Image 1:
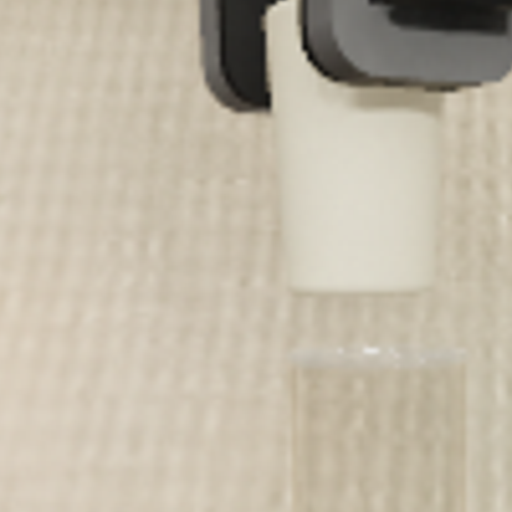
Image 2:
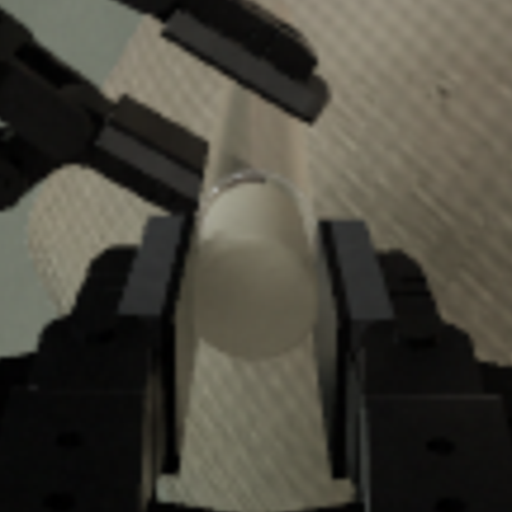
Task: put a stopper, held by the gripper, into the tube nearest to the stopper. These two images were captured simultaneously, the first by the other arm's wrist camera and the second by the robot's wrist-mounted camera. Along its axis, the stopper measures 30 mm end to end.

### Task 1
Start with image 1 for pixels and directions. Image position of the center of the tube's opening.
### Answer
[377, 351]

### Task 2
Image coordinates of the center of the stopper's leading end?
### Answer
[361, 294]

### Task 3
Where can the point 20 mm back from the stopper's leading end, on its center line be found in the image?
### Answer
[357, 105]

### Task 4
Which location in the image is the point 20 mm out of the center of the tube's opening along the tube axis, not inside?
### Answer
[374, 166]

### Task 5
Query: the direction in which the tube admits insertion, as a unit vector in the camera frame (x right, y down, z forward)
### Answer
[0.01, 0.99, 0.17]

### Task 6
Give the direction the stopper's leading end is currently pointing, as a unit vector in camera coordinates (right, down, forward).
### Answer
[0.02, 0.99, 0.16]

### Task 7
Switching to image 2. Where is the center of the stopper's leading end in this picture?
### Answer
[254, 227]

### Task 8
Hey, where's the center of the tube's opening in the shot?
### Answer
[255, 225]

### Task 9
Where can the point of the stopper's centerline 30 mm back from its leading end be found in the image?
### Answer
[253, 303]

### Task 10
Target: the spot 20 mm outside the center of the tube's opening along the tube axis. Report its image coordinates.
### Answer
[253, 271]

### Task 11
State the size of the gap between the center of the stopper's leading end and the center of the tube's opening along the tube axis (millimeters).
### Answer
6.2 mm

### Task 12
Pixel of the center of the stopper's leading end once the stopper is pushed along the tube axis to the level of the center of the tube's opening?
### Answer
[254, 214]

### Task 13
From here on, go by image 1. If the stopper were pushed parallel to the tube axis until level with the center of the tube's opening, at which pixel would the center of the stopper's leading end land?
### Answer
[362, 351]

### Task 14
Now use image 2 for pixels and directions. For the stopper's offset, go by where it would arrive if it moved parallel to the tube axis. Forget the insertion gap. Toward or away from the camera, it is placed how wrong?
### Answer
Too much toward the camera

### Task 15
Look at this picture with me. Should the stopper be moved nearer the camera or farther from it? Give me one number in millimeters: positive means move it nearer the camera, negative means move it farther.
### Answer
-2.0 mm

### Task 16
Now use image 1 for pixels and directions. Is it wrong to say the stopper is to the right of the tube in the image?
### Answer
Yes

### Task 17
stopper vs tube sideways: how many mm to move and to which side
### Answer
1.7 mm, right
